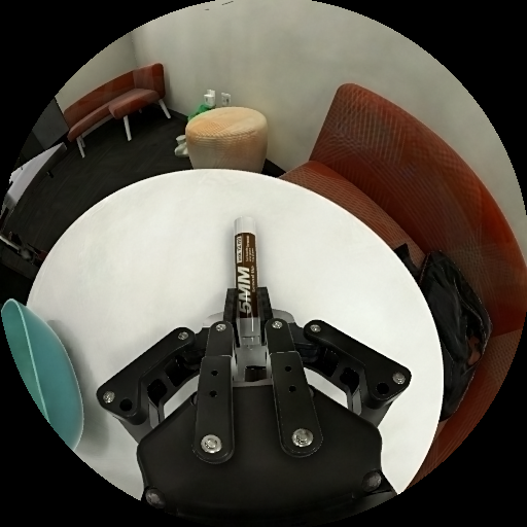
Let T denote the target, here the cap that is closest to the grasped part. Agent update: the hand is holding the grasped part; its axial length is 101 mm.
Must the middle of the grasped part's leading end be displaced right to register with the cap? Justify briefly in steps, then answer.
Leading end at [250, 349], cap at [256, 367]
Gap along the axis ≈ 12.7 mm
Pushed straight in, it lands at [250, 366]
Its miss has a component of 6.2 px left
Scale that way ≈ 1.45 px/mm
Offset = 6.2 / 1.45 = 4.3 mm
Answer: yes
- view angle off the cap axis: 80°
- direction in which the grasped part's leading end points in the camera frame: [0.07, 0.94, -0.33]
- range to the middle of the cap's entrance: 13.3 cm
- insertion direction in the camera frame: [-0.03, 0.92, -0.39]
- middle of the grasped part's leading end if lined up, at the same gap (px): [256, 349]
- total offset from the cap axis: 5.1 mm
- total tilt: 7°
